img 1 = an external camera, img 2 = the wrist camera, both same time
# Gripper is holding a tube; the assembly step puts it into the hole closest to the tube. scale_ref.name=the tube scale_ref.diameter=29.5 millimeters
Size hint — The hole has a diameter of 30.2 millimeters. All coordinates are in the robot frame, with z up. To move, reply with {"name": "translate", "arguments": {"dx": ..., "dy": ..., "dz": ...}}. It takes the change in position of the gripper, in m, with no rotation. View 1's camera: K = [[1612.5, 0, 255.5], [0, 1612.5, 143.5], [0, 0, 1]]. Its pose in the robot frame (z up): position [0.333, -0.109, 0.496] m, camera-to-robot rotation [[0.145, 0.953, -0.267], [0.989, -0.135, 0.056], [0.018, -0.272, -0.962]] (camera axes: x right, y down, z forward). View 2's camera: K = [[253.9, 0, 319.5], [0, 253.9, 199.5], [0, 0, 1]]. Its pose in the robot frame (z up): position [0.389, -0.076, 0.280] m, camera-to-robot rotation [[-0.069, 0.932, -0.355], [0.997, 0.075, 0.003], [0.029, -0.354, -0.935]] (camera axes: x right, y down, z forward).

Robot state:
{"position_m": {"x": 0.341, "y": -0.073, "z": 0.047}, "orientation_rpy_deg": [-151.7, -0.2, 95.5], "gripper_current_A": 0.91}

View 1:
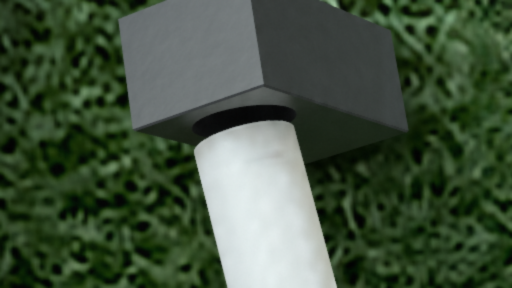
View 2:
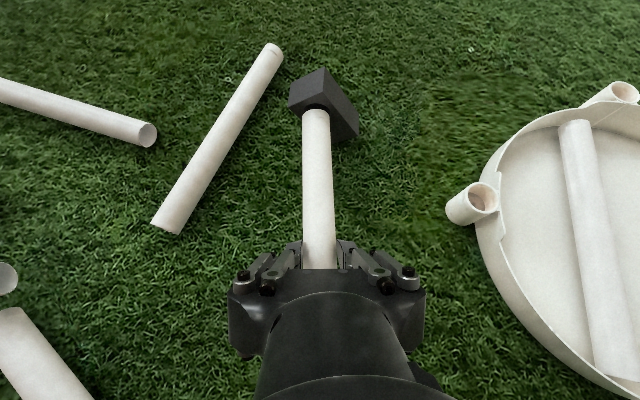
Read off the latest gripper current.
0.91 A
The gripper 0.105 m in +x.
{"name": "translate", "arguments": {"dx": 0.105, "dy": 0.000, "dz": 0.000}}
